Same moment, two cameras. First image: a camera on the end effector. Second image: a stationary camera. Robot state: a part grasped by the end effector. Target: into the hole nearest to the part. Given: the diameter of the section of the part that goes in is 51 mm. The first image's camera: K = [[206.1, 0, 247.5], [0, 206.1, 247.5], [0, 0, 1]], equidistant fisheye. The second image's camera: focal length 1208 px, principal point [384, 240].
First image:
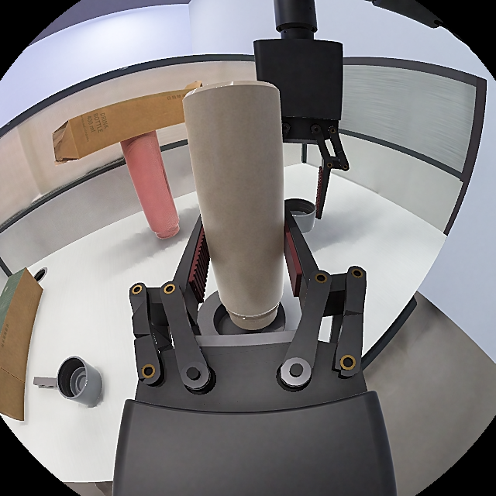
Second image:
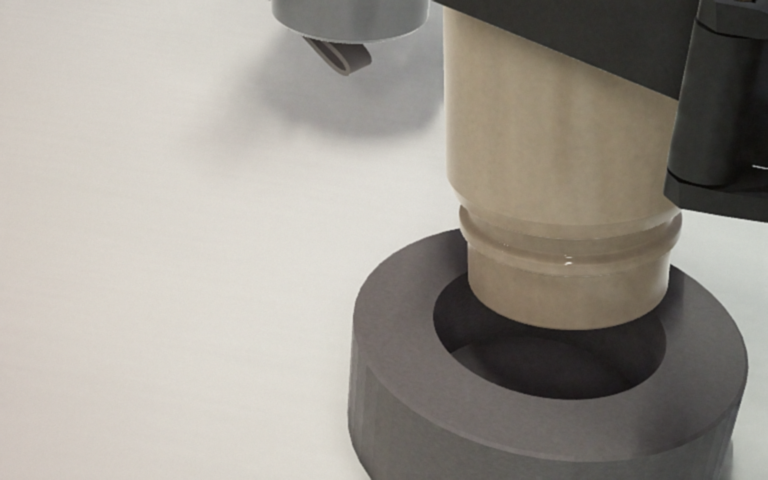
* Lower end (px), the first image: [253, 310]
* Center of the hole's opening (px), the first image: [239, 317]
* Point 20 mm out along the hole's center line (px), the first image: [237, 306]
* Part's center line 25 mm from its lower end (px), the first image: [251, 293]
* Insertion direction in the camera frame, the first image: [0.07, 0.76, 0.64]
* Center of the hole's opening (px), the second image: [549, 324]
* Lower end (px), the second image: [566, 277]
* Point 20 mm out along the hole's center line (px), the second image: [561, 251]
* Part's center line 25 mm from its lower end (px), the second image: [570, 183]
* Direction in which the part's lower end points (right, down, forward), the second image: [0.04, 0.88, 0.47]
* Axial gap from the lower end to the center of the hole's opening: 4 mm
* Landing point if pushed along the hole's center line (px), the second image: [564, 292]
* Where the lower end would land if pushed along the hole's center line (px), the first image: [253, 312]
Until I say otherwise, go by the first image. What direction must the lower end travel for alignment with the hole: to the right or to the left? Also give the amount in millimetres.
14 mm left
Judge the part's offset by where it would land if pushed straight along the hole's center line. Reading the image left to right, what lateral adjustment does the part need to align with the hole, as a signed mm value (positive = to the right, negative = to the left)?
-14 mm
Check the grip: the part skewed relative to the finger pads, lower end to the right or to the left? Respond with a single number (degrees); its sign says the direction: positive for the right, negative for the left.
0
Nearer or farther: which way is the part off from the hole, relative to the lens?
Farther
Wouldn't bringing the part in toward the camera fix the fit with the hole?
Yes
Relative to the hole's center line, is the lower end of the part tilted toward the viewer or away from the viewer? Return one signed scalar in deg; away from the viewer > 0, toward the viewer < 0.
-7
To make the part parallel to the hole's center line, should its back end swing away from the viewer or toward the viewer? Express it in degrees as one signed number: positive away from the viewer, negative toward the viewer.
-7
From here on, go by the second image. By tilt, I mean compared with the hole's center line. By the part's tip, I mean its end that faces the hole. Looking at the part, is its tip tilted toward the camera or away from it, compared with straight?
toward
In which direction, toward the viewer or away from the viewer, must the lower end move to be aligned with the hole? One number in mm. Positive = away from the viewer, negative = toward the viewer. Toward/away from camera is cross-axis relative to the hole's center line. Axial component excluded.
-14
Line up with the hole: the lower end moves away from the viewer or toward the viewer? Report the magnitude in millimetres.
14 mm toward
